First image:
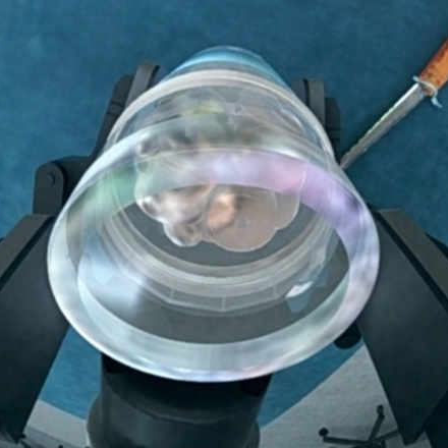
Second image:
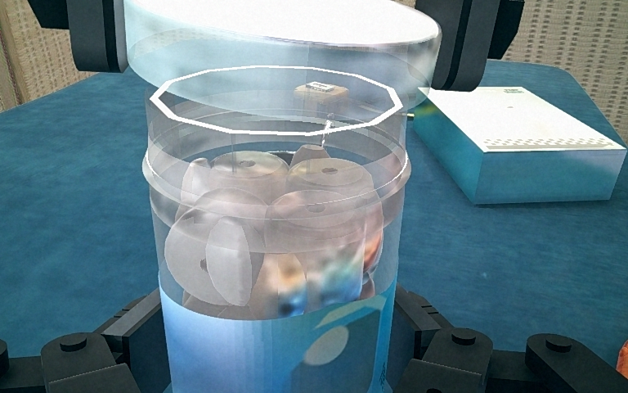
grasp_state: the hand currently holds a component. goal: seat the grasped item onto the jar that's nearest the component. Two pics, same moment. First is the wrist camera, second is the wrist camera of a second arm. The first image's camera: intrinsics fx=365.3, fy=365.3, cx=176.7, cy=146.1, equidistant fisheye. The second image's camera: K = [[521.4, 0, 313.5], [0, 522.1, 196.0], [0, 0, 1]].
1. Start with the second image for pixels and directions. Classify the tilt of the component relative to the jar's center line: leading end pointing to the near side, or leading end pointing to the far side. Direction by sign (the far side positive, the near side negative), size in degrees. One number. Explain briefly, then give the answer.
Leading end at [283, 62]
10 mm back along its center line: [288, 7]
If it were straight, that would be at [282, 6]
The difference has a component of 0.4 px to the near side
At about 0.73 px/mm, that's 0.4 / 0.73 = 0.5 mm
Its rear end leans asin(0.5 / 10) = 3° that way, so its leading end points to the far side
Answer: +3
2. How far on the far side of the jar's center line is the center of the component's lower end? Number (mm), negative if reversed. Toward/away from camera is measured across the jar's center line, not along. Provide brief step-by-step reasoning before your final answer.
The second image: leading end at [283, 62], jar at [282, 91]
The first image: leading end at [213, 258], jar at [217, 223]
Let g be the gap along the axis, d the offset away from the second image's camera, and s the offset to the right in the second image
s ≈ 0.3 mm
In the second image it looks 5.4 mm out along the axis: 0.96 g + 0.27 d = 5.4
In the first image it looks 6.4 mm out along the axis: 0.54 g - 0.84 d + 0.02 s = 6.4
Solving: g = 6.6 mm, d = -3.4 mm
Answer: -3.4
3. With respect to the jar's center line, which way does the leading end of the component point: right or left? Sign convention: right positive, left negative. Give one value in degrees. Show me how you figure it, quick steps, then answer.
Leading end at [283, 62]
10 mm back along its center line: [288, 7]
If it were straight, that would be at [282, 6]
The difference has a component of 5.5 px right
At about 5.58 px/mm, that's 5.5 / 5.58 = 1.0 mm
Its rear end leans asin(1.0 / 10) = 6° that way, so its leading end points left
Answer: -6
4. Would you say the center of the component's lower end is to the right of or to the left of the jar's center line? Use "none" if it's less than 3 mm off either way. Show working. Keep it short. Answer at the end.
Leading end at [283, 62], jar at [282, 91]
Gap along the axis ≈ 6.6 mm
Pushed straight on, it lands at [283, 96]
Its miss has a component of 1.3 px right
Scale that way ≈ 5.08 px/mm
Offset = 1.3 / 5.08 = 0.3 mm
Answer: none
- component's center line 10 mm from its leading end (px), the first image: [214, 298]
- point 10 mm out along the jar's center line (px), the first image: [213, 254]
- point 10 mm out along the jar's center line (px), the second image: [281, 40]
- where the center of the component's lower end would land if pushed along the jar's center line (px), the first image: [216, 238]
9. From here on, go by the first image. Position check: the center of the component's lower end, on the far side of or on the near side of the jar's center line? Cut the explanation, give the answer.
far side
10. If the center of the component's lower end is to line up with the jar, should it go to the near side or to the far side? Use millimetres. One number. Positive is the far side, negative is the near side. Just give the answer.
-3.4
